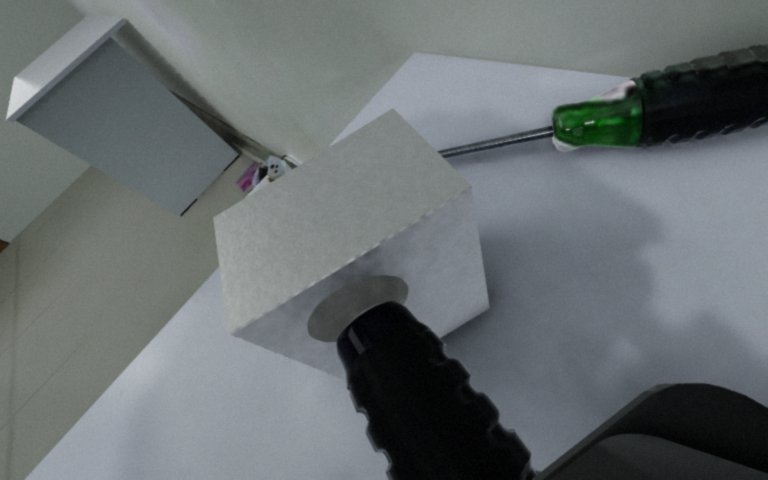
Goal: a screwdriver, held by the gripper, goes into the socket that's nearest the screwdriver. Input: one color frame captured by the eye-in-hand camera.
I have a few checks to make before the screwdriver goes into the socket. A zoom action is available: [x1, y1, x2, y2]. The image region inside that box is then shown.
[290, 170, 600, 480]
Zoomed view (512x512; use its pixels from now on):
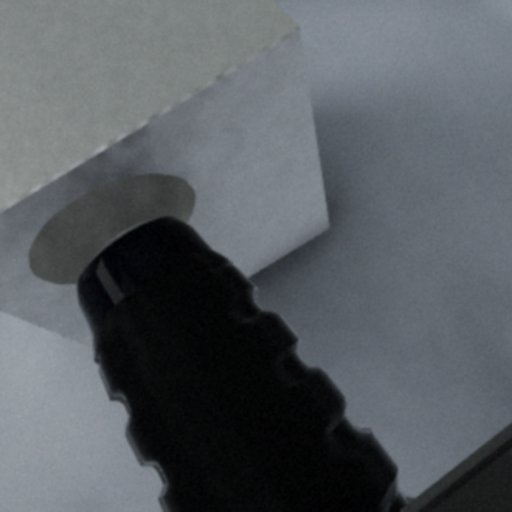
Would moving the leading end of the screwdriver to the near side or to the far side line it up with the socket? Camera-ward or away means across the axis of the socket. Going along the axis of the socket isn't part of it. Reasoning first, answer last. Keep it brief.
Leading end at [123, 244], socket at [116, 233]
Gap along the axis ≈ 5.0 mm
Pushed straight in, it lands at [114, 225]
Its miss has a component of 7.9 px to the near side
Scale that way ≈ 2.24 px/mm
Offset = 7.9 / 2.24 = 3.5 mm
Answer: far side
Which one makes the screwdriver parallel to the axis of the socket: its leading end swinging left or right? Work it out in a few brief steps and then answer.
Leading end at [123, 244]
30 mm back along its center line: [209, 378]
If it were straight, that would be at [187, 388]
The difference has a component of 24.7 px right
At about 5.71 px/mm, that's 24.7 / 5.71 = 4.3 mm
Its rear end leans asin(4.3 / 30) = 8° that way, so its leading end points left
Answer: right
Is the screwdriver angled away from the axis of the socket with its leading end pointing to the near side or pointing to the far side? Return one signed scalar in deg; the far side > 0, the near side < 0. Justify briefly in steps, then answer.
If it were straight, the screwdriver would be seen about 63° from end-on
It's seen about 70° from end-on
Its rear end leans 70 - 63 = 7° to the far side, so its leading end points to the near side
Answer: -7
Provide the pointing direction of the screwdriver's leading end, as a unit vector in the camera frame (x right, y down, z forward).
[-0.55, -0.68, 0.48]
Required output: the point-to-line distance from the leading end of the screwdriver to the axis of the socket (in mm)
3.5 mm
